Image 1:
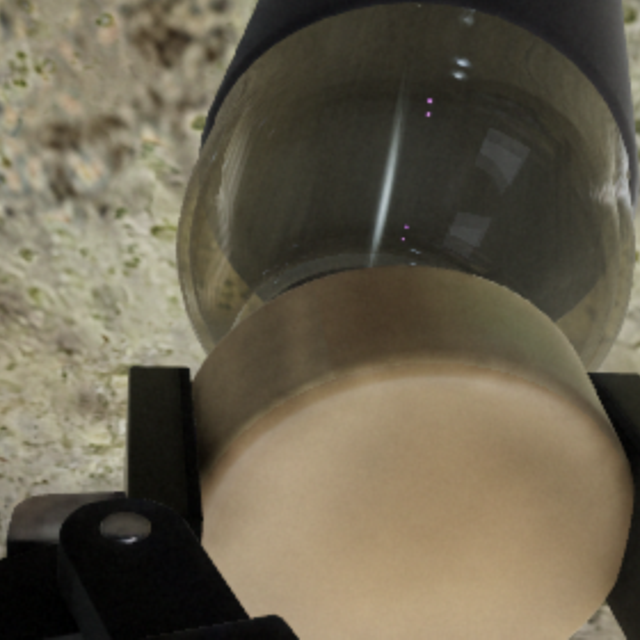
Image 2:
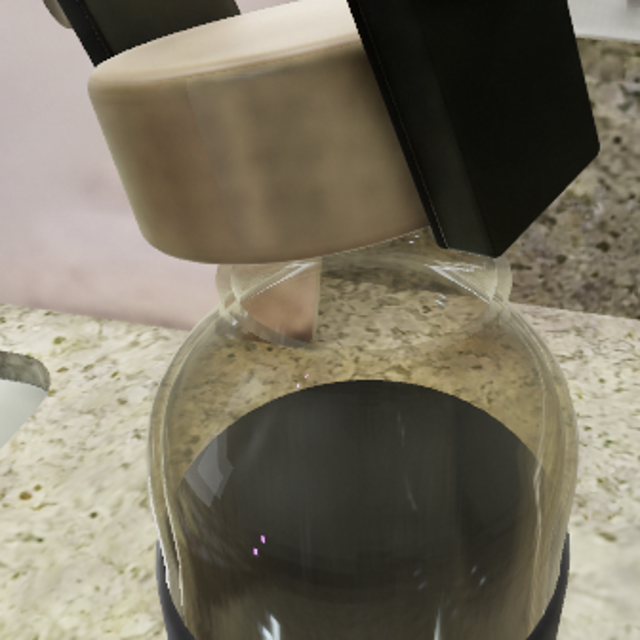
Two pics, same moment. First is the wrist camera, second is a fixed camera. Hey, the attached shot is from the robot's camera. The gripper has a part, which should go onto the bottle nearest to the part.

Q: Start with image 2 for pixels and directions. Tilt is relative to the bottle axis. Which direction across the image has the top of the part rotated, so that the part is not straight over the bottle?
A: Left
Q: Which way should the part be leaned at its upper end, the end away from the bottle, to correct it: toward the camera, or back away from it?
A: Toward the camera
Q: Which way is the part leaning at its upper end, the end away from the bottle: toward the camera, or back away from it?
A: Back away from it
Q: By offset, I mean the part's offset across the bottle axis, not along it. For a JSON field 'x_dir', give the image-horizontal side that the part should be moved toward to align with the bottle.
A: right
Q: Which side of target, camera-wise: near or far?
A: Near.
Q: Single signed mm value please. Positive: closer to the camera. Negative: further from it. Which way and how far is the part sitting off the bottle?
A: 1
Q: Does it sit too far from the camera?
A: No.
